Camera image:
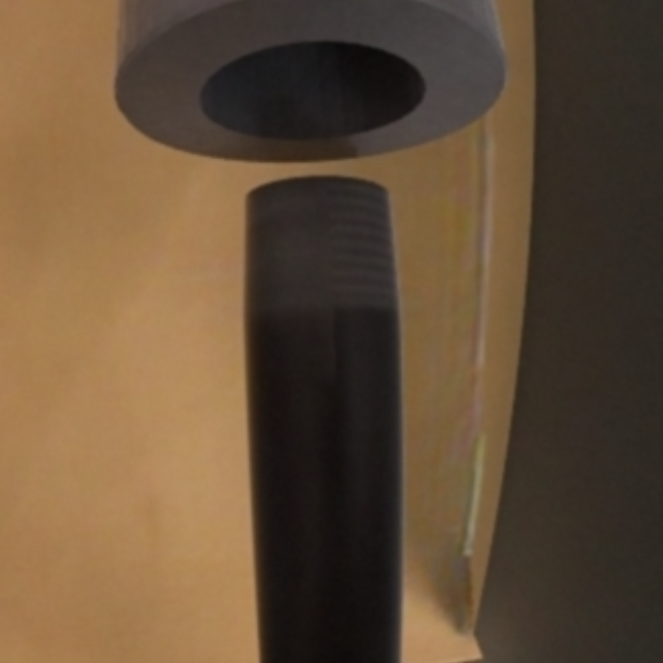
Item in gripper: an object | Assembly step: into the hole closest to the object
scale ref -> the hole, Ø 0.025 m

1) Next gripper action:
Shift the object 15.8 mm toward the viewer. Then guide it straight in.
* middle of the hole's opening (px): [312, 98]
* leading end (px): [317, 198]
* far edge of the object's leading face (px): [318, 216]
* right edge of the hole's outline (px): [425, 94]
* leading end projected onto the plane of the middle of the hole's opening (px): [313, 148]
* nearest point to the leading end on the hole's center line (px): [317, 156]
